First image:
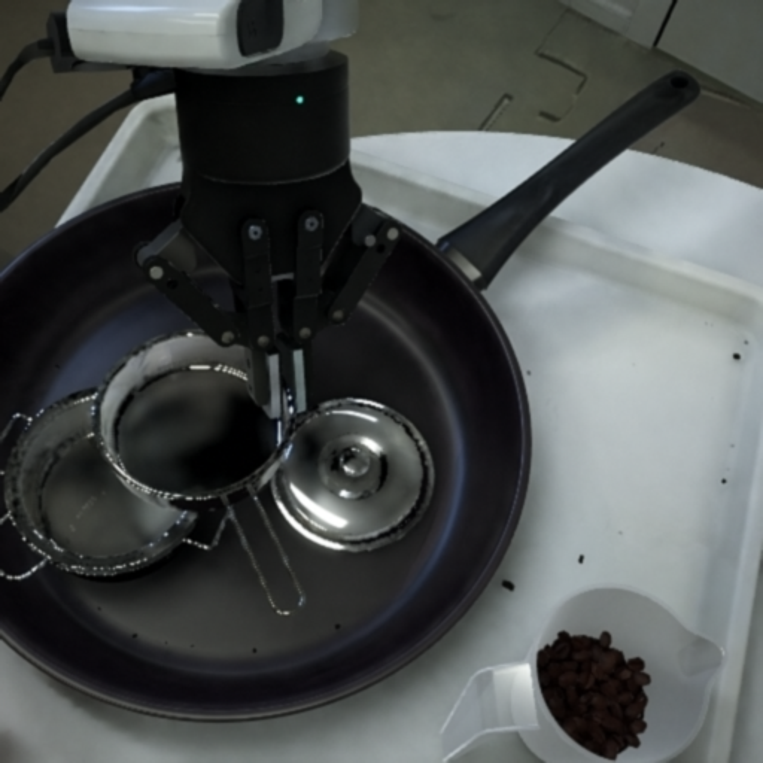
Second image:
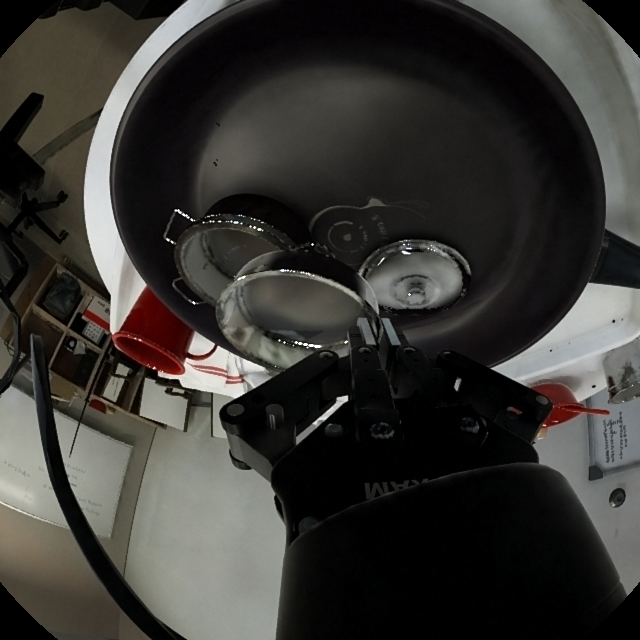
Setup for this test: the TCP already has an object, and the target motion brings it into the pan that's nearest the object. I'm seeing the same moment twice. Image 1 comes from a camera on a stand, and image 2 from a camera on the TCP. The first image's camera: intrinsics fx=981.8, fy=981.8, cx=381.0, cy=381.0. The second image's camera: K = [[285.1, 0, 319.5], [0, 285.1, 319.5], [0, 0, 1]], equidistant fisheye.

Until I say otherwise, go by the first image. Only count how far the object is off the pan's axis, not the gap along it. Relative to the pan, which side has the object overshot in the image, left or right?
Left
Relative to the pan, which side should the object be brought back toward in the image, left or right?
Right
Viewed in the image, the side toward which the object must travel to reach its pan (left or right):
Right
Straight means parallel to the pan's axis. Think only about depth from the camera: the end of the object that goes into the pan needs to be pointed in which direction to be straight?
Away from the camera
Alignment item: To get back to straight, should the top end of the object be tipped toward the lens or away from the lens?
The top end should be tipped 6° toward the lens.
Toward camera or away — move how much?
15 mm away from the camera.
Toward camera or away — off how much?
15 mm toward the camera.
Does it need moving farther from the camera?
Yes.
